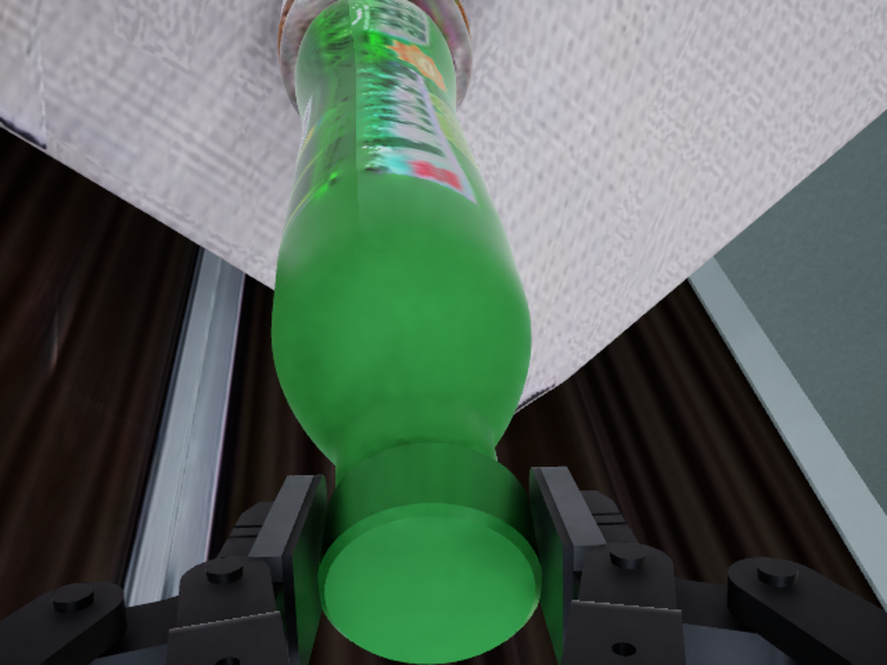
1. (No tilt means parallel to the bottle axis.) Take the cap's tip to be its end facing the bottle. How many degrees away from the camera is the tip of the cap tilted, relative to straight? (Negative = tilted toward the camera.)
8°
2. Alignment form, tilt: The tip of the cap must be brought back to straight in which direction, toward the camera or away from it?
The tip must be brought back 8° toward the camera.
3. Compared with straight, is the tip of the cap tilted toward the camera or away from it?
The tip is tilted 8° away from the camera.
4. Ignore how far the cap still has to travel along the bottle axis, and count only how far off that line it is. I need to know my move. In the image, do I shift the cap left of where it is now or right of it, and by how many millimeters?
Left of it, 1.2 mm
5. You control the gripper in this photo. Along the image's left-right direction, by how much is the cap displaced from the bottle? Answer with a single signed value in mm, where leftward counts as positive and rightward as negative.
-1.2 mm
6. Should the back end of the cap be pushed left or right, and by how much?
Right, 4°
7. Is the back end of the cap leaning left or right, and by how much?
Left, 4°
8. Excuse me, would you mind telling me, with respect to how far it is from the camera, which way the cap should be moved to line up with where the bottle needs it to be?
Farther from the camera
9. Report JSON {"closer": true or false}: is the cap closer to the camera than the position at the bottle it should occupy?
{"closer": true}
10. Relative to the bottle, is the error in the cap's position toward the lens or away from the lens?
Toward the lens
